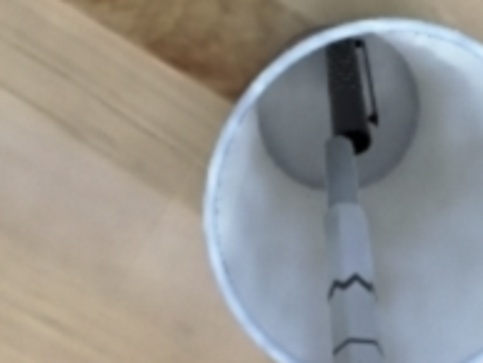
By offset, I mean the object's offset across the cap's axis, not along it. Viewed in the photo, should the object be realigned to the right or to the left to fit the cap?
Right

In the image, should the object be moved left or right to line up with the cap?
Right

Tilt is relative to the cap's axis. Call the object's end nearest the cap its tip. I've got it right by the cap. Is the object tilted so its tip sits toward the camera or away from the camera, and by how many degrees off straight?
Tip away from the camera, 7°

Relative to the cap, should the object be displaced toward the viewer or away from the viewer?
Away from the viewer
